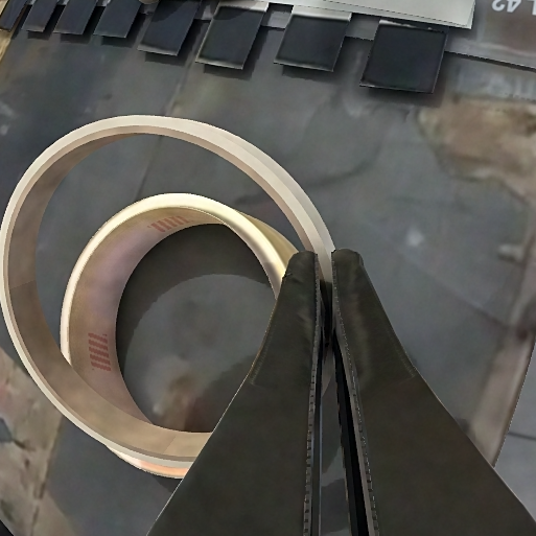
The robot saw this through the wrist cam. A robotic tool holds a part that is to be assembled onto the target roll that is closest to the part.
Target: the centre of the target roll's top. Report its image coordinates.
x=158, y=335
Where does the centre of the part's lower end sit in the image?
x=165, y=294
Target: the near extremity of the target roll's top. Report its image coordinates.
x=298, y=346
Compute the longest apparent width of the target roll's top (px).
285 px
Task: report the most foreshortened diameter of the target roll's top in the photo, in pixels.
238 px
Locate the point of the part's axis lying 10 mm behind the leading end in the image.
x=148, y=306
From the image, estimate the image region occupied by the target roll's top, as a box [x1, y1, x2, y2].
[58, 192, 297, 476]
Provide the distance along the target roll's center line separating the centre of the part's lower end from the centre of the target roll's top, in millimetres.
25.3 mm
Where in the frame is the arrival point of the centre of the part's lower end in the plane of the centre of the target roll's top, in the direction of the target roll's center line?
x=219, y=302
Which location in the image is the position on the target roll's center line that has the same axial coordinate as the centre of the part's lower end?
x=100, y=331
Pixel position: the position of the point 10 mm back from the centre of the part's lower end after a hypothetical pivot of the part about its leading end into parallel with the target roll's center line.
x=138, y=290
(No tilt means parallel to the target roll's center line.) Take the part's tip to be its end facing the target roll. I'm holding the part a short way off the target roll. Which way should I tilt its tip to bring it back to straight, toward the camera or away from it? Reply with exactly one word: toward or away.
toward
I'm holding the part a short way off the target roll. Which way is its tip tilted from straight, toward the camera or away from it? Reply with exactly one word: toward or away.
away
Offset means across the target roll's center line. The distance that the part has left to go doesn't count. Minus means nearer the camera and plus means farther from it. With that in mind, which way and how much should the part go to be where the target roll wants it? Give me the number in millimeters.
+21.0 mm
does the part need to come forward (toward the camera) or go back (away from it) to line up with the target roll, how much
back, 21.0 mm
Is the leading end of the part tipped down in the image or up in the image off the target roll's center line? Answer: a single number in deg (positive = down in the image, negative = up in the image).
-21
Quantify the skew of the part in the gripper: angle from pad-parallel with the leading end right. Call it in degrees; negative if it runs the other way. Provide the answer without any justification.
7
